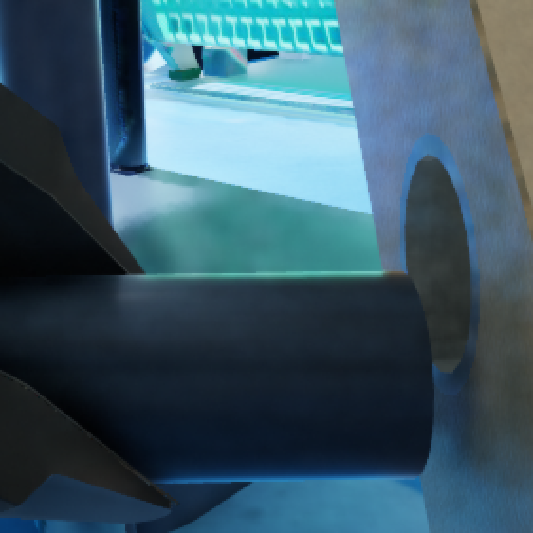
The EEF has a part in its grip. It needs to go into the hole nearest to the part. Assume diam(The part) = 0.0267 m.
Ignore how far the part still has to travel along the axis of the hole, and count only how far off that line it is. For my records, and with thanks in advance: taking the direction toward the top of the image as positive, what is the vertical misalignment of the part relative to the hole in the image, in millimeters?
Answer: -14 mm
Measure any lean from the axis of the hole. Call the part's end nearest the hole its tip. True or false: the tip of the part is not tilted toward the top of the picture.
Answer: True
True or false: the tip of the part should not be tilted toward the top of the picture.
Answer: False
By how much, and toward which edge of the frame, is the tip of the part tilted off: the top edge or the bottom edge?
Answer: 3° toward the bottom edge
